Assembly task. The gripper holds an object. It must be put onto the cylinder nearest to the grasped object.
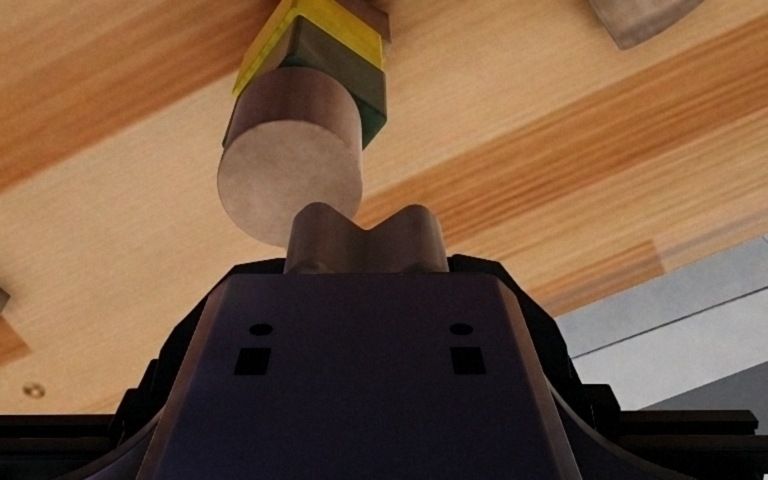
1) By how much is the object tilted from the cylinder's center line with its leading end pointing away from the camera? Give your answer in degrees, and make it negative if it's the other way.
7
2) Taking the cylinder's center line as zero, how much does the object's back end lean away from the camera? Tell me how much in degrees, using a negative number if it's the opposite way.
-7
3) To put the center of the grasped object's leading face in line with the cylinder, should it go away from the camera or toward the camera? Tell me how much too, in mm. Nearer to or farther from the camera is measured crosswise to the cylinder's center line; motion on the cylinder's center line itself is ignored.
Toward, 3.8 mm
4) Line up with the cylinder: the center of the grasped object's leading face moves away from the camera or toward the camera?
Toward
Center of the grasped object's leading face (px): x=365, y=270
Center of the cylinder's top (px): x=289, y=187
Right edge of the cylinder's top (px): x=363, y=193
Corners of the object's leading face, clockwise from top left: x=292, y=200, x=442, y=204, x=433, y=334, x=293, y=332
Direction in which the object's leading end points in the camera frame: [-0.02, -0.41, 0.91]
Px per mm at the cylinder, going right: 5.2
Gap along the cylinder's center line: 21.8 mm
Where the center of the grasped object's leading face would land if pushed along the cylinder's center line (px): x=365, y=210
